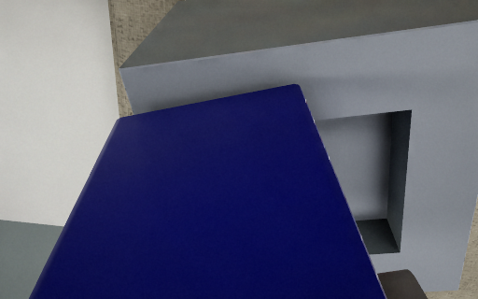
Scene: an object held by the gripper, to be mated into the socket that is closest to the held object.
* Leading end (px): (225, 174)
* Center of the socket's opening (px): (314, 197)
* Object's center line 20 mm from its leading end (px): (225, 227)
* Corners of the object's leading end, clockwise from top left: (114, 116), (299, 80), (316, 221), (168, 246)
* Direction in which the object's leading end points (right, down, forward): [-0.03, -0.54, 0.84]
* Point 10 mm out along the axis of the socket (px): (319, 221)
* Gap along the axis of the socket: 3.9 mm
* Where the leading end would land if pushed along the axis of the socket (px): (226, 165)
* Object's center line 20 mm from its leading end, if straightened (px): (218, 227)

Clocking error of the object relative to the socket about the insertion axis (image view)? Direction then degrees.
CCW 2 deg

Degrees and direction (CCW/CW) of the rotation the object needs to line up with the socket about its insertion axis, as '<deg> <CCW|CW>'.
2 CW

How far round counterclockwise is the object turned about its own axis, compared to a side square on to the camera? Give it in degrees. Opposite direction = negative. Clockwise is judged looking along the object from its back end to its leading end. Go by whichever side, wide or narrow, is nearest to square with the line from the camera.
12

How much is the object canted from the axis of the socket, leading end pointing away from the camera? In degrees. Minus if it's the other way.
-1

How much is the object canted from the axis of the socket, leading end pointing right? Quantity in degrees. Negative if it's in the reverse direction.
-5

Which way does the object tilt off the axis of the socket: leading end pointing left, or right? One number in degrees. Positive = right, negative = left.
-5

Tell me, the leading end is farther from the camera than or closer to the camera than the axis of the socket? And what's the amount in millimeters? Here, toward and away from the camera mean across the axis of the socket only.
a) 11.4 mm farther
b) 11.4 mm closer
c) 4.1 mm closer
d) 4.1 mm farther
b

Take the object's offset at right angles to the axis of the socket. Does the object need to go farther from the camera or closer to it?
Farther from the camera, by 11.4 mm.
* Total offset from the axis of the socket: 26.7 mm
